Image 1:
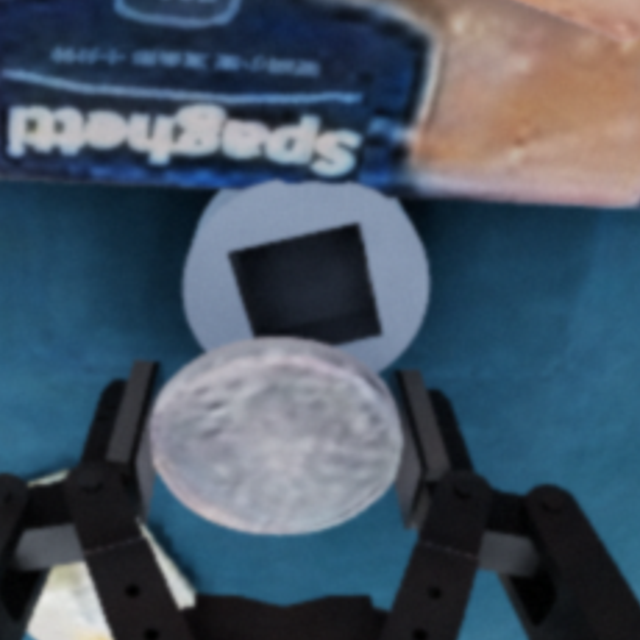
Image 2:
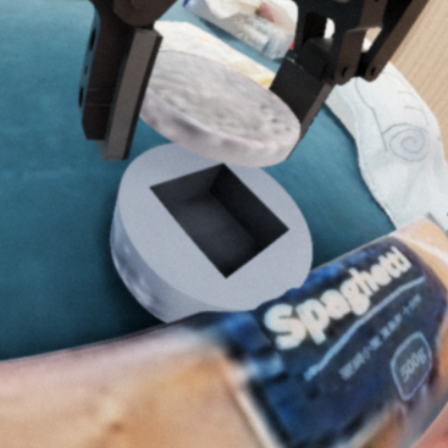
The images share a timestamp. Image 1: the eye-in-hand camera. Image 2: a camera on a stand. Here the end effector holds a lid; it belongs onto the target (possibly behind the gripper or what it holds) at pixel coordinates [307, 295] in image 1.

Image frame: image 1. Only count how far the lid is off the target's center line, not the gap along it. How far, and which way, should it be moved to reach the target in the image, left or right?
10.1 mm right
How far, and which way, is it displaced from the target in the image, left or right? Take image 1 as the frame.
10.1 mm left
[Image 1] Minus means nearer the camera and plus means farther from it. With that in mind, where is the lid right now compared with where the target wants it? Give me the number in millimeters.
+32.6 mm
